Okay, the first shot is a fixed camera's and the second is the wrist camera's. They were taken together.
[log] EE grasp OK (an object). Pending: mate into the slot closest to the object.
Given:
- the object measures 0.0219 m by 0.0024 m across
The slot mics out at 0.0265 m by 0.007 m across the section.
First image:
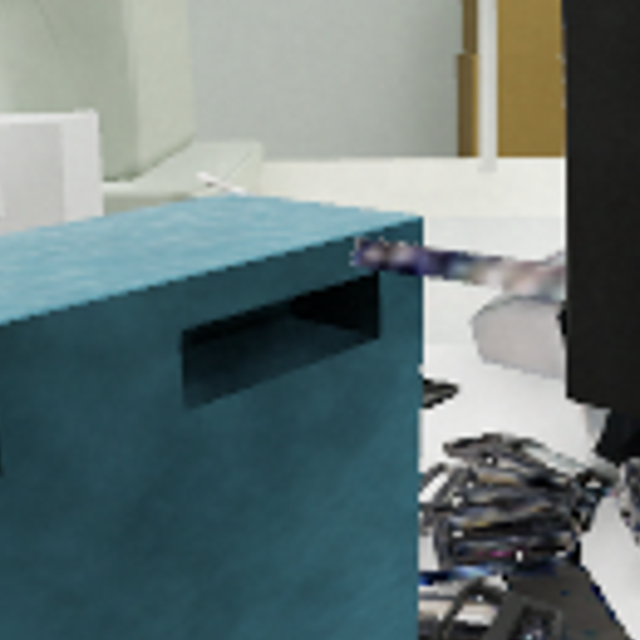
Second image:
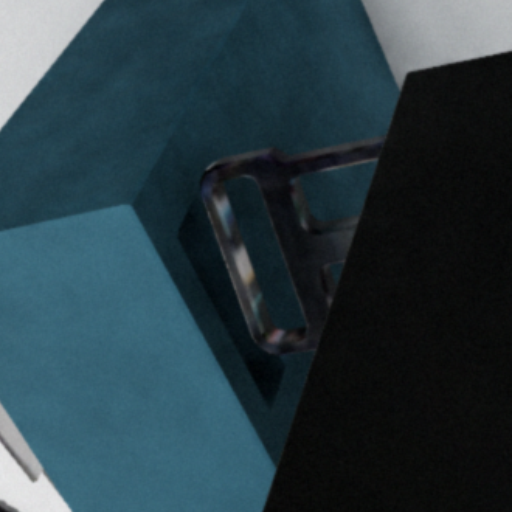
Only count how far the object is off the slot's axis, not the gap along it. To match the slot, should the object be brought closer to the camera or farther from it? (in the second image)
Farther
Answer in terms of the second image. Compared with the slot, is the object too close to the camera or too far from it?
Too close
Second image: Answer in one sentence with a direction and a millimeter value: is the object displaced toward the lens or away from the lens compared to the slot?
It is displaced 11.1 mm toward the lens.
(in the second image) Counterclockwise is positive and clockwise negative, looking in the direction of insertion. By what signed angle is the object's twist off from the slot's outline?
-14°
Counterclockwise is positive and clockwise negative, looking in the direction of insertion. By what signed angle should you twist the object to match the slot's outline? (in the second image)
+14°
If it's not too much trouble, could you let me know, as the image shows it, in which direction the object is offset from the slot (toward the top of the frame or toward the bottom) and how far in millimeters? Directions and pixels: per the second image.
Toward the top of the frame, 4.5 mm
